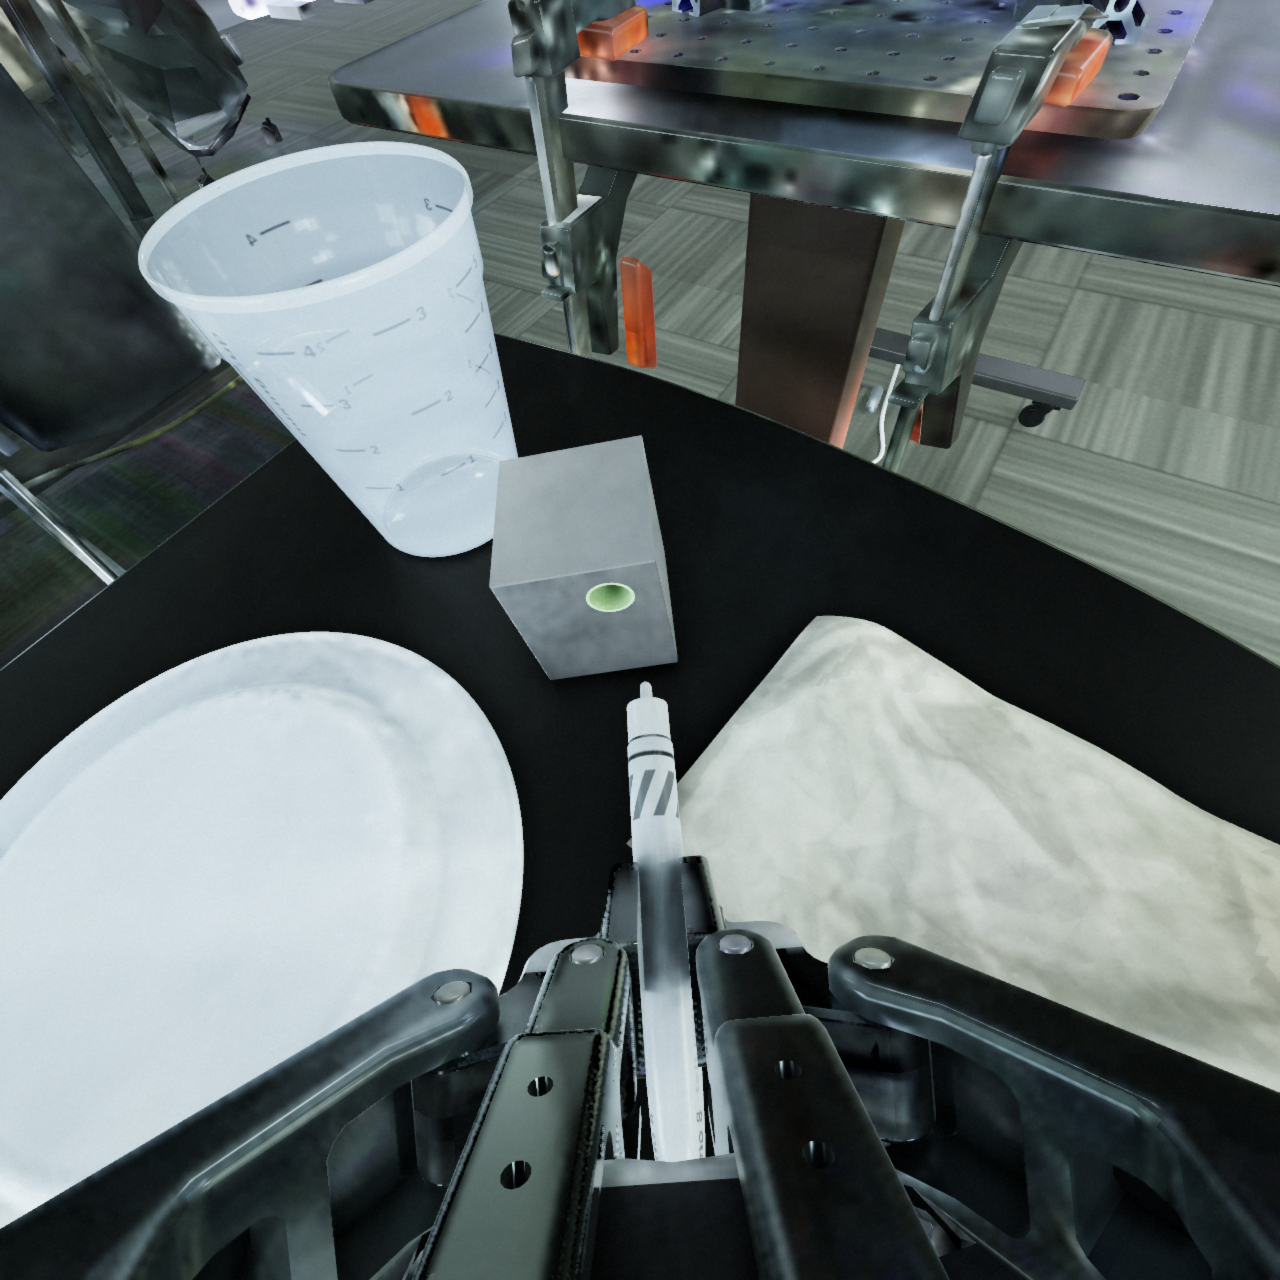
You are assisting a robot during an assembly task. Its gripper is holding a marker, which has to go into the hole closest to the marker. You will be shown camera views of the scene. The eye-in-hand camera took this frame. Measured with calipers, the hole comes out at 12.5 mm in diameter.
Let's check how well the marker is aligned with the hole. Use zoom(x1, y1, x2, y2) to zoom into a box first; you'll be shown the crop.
zoom(460, 560, 760, 860)
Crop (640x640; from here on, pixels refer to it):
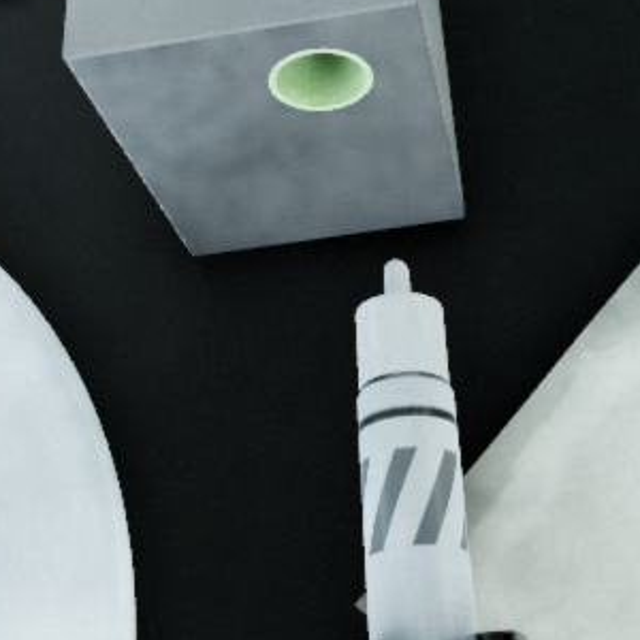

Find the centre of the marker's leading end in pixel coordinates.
(395, 261)

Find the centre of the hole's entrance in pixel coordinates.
(320, 80)

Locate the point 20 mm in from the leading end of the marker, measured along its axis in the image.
(406, 406)

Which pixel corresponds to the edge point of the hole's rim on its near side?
(318, 53)

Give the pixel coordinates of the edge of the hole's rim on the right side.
(366, 77)

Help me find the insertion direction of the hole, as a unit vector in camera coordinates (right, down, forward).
[-0.07, -0.85, 0.52]

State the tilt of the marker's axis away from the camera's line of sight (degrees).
62

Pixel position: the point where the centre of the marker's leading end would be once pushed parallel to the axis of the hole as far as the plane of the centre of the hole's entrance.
(381, 98)

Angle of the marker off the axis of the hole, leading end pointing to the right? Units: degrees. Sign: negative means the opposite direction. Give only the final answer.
1

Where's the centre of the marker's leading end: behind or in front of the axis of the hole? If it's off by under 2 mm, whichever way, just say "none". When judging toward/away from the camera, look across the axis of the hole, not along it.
behind

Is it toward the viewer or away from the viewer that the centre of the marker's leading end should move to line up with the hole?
toward

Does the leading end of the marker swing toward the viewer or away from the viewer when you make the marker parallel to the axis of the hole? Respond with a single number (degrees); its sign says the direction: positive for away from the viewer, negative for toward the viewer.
-1

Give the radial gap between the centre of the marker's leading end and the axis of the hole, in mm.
9.8
